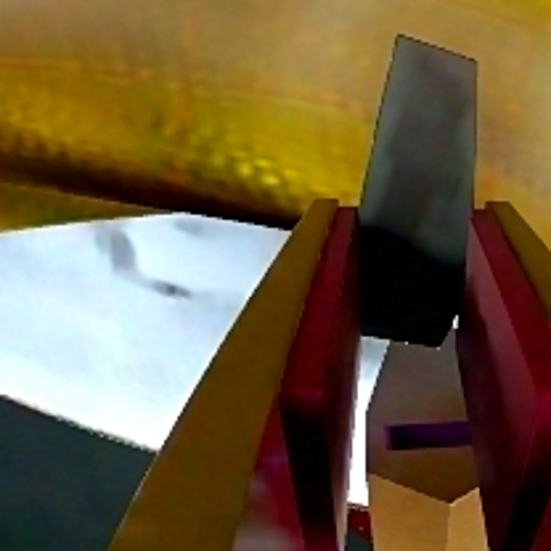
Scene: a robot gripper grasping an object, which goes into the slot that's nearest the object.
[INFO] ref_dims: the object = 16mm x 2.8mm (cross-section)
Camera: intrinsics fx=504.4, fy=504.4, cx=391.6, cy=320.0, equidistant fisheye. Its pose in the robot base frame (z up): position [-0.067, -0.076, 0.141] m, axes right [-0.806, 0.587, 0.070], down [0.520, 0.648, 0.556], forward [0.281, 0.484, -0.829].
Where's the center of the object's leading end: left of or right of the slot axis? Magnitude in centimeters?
Left, 0.55 cm
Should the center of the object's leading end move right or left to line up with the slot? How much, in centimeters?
Right, 0.55 cm
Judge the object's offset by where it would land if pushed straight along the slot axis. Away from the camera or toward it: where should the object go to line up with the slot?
Away from it
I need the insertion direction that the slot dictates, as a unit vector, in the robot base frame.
[0.56, 0.83, 0.00]
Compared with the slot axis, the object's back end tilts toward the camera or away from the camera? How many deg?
Away, 4.5°
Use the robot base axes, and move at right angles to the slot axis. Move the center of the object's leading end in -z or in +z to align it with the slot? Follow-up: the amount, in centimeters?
-z, 0.74 cm
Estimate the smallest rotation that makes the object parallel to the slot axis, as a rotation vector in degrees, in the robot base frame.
[-3, 2, 5]
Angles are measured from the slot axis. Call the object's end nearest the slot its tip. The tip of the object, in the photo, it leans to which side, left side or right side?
left
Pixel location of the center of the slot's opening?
(440, 435)
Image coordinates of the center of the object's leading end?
(409, 343)
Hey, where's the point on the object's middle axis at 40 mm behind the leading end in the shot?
(427, 64)
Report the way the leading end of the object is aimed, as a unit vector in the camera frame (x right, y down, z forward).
[-0.04, 0.87, 0.50]
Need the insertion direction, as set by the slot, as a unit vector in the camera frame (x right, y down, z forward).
[0.03, 0.83, 0.56]
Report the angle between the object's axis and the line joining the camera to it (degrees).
57.8°
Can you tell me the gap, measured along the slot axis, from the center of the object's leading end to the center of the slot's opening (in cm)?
2.87 cm
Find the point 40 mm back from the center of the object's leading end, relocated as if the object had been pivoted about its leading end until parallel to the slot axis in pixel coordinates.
(403, 65)
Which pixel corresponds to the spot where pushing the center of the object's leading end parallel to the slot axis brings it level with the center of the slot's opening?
(411, 466)
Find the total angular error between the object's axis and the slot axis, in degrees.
6.1°
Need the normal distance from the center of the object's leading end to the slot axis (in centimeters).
0.98 cm
